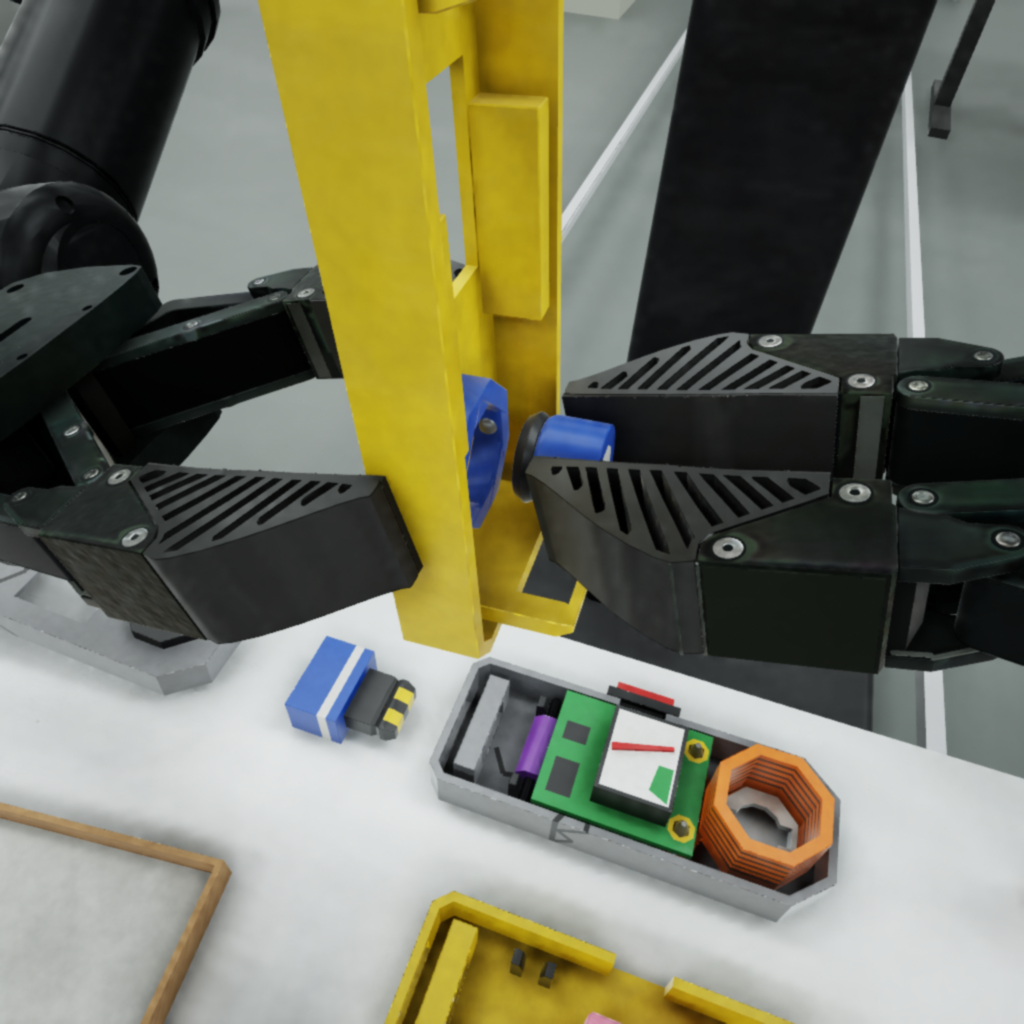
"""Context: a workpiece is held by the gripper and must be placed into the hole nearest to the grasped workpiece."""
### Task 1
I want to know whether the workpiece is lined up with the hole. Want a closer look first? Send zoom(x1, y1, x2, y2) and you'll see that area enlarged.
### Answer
zoom(330, 350, 570, 590)
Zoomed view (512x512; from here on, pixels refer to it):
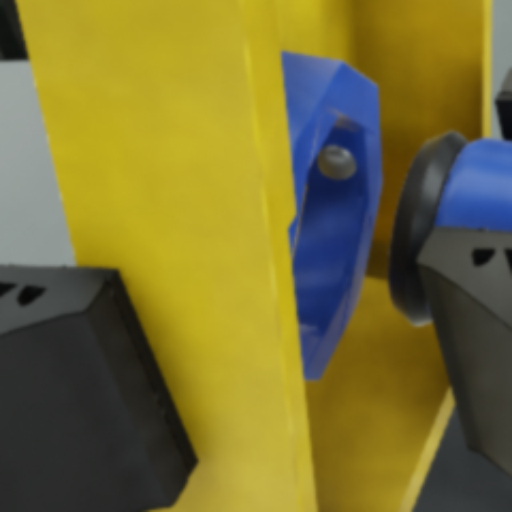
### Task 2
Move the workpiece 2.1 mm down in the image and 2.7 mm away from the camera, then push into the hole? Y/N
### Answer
Yes. It's already straight, so go ahead.
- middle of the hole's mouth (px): (331, 229)
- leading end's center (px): (414, 225)
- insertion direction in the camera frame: [-0.95, -0.19, 0.24]
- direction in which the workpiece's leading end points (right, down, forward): [-0.95, -0.21, 0.24]
